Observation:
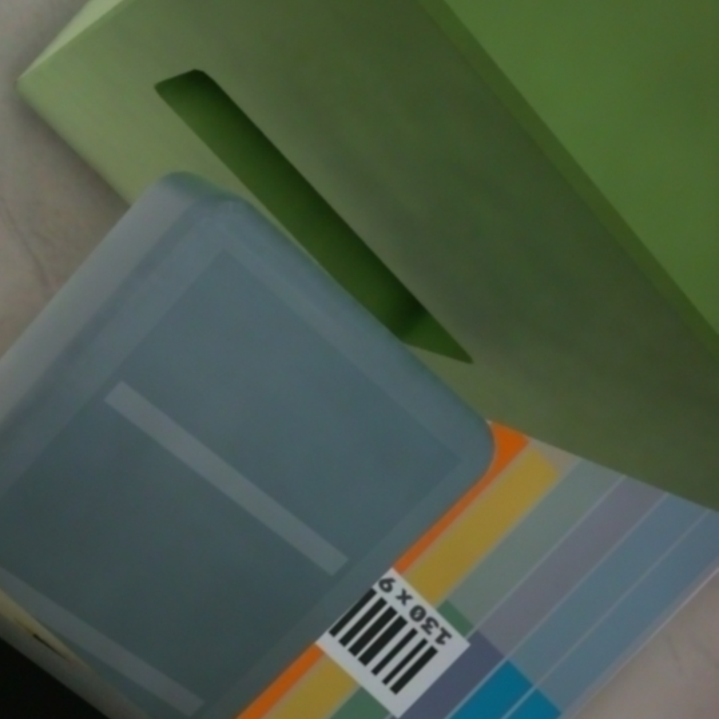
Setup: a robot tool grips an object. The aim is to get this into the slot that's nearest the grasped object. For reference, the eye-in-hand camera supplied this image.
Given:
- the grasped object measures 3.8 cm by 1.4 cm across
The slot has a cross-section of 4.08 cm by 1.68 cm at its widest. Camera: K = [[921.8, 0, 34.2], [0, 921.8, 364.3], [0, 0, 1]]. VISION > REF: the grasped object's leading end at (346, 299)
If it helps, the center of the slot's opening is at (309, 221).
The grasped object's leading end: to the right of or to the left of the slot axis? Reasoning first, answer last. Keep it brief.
Leading end at (346, 299), slot at (309, 221)
Gap along the axis ≈ 6.3 mm
Pushed straight in, it lands at (396, 246)
Its miss has a component of 80.0 px to the right
Scale that way ≈ 10.66 px/mm
Offset = 80.0 / 10.66 = 7.5 mm
So: right
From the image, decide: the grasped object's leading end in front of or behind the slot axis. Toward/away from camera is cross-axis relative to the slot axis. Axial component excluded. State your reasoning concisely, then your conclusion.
Leading end at (346, 299), slot at (309, 221)
Gap along the axis ≈ 6.3 mm
Pushed straight in, it lands at (396, 246)
Its miss has a component of 36.7 px toward the viewer
Scale that way ≈ 3.08 px/mm
Offset = 36.7 / 3.08 = 11.9 mm
So: in front
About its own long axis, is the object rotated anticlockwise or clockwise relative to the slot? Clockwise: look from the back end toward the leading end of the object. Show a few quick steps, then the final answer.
Across its leading end, its midline runs from (204, 168) to (470, 413)
Matched to the slot, that would run from (199, 166) to (479, 420)
So it's rolled about 5° clockwise
So: clockwise
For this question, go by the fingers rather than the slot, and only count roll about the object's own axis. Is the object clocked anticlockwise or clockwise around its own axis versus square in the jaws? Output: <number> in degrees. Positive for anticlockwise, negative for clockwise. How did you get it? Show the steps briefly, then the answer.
Across its leading end, its midline runs from (204, 168) to (470, 413)
Square in the fingers, that would run from (199, 165) to (479, 420)
So it's rolled about 5° clockwise
So: -5
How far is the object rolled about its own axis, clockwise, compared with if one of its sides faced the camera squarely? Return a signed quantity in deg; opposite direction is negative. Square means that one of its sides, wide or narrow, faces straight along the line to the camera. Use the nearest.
30
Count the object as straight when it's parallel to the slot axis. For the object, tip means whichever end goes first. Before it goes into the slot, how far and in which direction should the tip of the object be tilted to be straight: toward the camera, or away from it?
9° away from the camera
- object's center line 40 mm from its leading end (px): (53, 612)
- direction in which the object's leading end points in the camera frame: [0.64, -0.74, -0.19]
